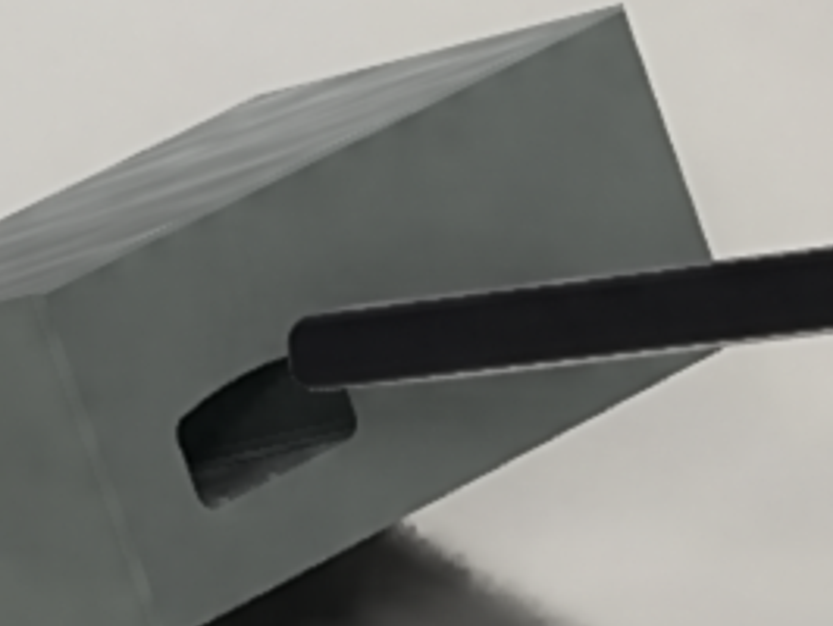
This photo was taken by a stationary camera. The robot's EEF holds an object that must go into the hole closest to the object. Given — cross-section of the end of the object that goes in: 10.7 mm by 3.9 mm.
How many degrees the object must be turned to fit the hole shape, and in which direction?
15° counterclockwise
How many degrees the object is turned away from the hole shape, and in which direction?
15° clockwise
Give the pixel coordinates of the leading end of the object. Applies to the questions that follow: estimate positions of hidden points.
[349, 347]
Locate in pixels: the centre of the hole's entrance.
[265, 422]
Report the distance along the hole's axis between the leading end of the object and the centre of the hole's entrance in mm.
9 mm
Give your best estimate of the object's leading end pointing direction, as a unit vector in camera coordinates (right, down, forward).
[-0.65, 0.10, 0.76]
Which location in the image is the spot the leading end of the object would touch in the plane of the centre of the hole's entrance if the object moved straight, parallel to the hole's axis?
[210, 379]
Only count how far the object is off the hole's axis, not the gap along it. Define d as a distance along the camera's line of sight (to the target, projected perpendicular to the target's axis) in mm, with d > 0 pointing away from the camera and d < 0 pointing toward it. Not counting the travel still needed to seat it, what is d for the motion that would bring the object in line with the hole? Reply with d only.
3
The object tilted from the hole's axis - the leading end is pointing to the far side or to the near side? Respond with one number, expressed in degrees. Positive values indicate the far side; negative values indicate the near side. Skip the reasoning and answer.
3
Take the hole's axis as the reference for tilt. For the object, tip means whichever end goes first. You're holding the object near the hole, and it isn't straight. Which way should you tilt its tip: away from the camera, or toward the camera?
toward
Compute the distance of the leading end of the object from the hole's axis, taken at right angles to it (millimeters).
4
